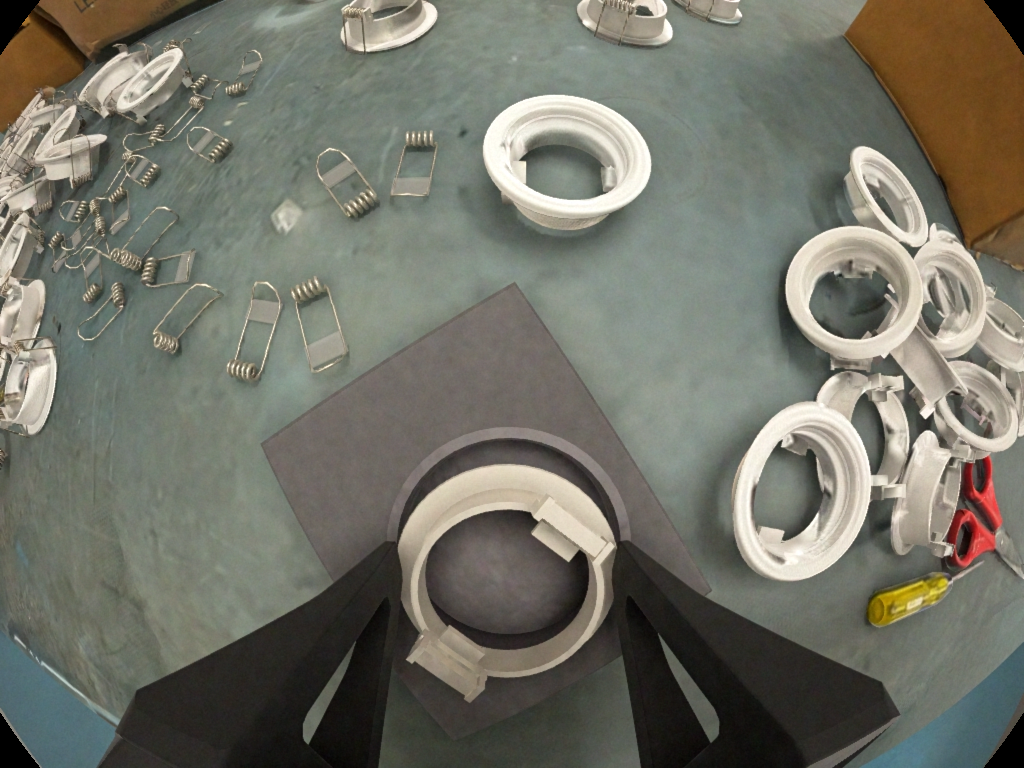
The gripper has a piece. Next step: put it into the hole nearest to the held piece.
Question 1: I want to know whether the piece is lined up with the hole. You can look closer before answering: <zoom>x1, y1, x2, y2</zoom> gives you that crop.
<zoom>330, 358, 740, 768</zoom>
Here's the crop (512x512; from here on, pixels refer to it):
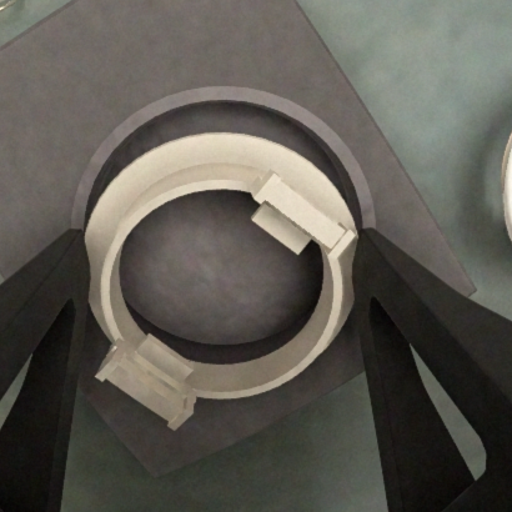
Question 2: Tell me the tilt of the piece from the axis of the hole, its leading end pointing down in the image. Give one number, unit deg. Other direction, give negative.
-1
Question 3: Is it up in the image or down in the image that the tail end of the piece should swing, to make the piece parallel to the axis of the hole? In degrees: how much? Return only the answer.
Up, 1 deg
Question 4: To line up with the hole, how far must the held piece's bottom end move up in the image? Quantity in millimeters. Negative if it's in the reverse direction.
6.2
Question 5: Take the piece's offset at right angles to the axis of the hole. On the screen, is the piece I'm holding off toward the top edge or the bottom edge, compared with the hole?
bottom
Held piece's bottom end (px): (221, 270)
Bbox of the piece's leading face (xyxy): [82, 132, 359, 389]
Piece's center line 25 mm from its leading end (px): (221, 310)
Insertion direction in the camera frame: [-0.01, 0.18, 0.98]
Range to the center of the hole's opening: 12.0 cm
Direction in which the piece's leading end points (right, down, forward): [-0.01, 0.15, 0.99]
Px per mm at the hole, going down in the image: 4.2
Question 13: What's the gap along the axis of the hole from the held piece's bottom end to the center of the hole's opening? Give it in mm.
Can't tell exactly when looking along the axis: probably 0 to 13 mm. A side view would help.
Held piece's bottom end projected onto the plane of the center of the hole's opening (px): (221, 266)
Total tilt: 1 deg
